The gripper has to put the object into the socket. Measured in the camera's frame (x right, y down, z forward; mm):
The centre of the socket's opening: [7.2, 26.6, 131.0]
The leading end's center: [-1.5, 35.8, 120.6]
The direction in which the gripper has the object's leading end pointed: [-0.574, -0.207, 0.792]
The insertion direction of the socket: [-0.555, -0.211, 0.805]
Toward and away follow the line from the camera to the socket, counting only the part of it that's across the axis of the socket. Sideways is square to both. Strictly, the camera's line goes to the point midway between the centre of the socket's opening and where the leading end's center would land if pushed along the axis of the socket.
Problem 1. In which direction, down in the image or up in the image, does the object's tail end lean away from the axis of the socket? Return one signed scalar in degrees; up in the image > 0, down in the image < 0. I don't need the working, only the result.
0.9
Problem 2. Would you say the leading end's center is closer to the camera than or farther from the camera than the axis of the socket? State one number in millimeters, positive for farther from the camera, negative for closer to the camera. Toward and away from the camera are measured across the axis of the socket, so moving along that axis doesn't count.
-6
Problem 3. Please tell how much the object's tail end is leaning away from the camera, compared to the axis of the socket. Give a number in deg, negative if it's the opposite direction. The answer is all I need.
0.9
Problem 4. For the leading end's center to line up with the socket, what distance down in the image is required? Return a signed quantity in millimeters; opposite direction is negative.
-14
